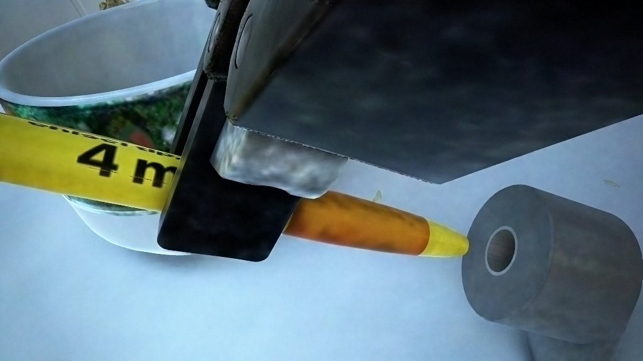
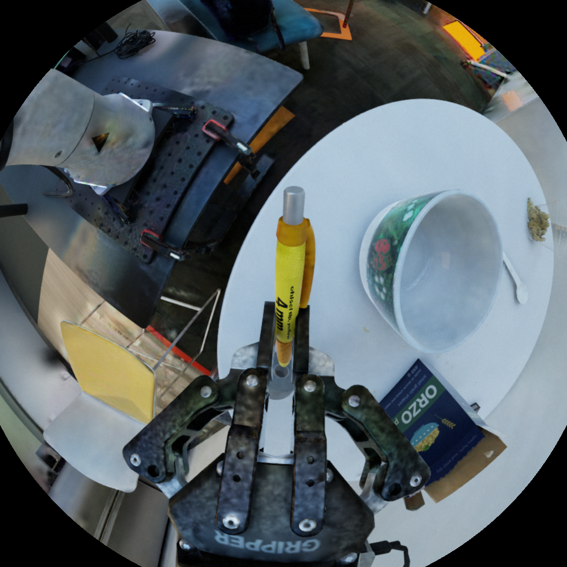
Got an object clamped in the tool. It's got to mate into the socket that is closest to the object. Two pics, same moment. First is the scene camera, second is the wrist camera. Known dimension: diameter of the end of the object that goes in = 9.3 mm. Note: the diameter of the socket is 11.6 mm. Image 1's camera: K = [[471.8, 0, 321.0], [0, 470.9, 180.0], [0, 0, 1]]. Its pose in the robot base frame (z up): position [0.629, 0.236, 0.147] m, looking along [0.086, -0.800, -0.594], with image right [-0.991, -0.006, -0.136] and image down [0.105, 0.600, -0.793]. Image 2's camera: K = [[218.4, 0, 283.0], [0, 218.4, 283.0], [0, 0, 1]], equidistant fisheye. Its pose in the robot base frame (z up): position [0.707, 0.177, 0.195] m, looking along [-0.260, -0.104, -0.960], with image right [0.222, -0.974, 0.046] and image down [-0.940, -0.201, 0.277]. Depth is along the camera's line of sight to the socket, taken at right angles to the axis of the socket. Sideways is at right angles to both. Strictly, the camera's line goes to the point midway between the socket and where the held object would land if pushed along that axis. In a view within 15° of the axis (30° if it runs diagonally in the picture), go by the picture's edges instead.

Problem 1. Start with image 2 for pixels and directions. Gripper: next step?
Tilt the object's back end 9° to the right and 8° away from the viewer, pivoting on its leading end. Shift the object 1.1 mm to the right and 1.4 mm toward the viewer. Then guide it straight in.
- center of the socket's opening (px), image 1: [500, 250]
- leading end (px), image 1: [463, 245]
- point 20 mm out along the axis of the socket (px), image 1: [433, 230]
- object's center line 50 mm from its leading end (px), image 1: [287, 209]
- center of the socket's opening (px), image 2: [281, 371]
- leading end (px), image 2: [283, 364]
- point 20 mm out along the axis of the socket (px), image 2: [286, 361]
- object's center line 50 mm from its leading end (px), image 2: [285, 334]
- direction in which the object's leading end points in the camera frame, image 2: [-0.02, 0.67, 0.74]
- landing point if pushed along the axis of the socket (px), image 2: [281, 369]
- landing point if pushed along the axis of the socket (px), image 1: [497, 255]
